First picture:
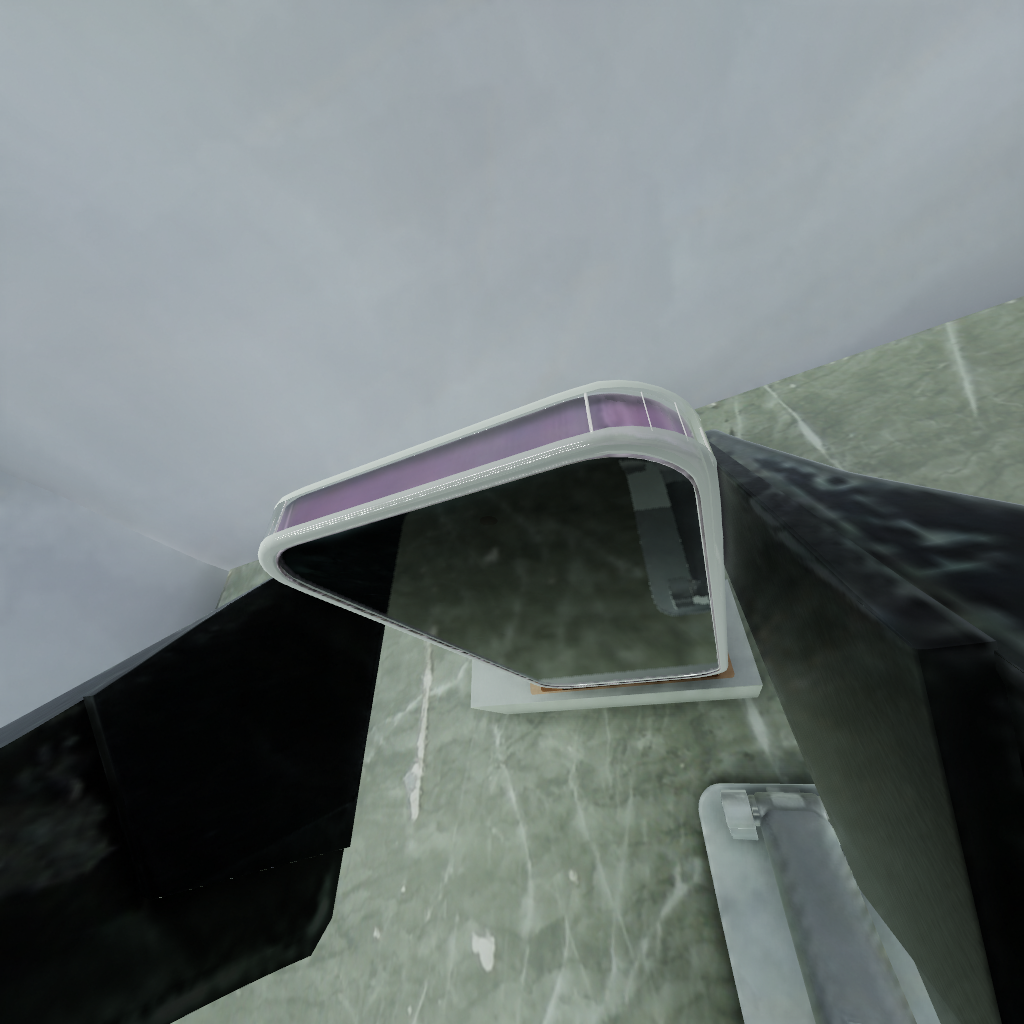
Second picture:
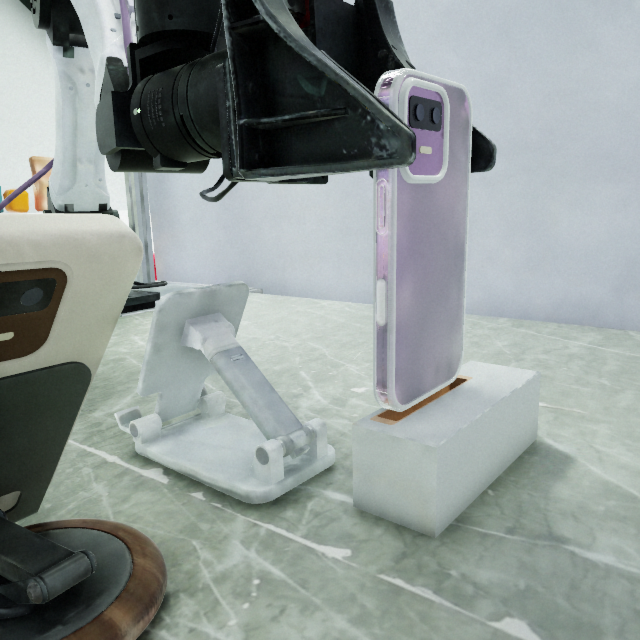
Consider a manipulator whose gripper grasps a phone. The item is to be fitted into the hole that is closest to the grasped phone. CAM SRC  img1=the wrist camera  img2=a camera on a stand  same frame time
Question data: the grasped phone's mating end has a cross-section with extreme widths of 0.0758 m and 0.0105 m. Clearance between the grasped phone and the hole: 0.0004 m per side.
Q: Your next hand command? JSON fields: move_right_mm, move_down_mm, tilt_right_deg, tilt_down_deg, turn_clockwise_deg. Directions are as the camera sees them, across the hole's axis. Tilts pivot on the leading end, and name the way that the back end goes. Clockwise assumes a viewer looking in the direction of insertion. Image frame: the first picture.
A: {"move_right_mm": -3.8, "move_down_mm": -0.5, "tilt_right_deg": -1, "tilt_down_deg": 1, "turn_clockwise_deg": 0}

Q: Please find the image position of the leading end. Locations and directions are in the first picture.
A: (629, 670)

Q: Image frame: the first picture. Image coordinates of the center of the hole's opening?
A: (621, 671)

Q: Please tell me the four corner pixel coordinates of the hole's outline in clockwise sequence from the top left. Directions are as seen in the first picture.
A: (539, 666), (711, 647), (719, 676), (541, 692)

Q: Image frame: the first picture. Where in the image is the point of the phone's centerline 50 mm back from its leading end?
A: (599, 644)

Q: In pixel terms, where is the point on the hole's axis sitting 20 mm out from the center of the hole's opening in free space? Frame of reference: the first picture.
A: (609, 662)

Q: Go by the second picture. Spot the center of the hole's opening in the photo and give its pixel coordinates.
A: (426, 396)

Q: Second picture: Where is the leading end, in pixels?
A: (421, 394)

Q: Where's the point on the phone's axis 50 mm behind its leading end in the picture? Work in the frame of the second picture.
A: (423, 298)

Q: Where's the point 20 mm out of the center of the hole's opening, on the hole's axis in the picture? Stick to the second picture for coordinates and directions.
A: (426, 359)

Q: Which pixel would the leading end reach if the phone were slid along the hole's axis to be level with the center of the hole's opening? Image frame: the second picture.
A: (421, 398)

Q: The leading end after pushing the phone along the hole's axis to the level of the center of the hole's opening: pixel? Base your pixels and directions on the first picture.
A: (629, 671)
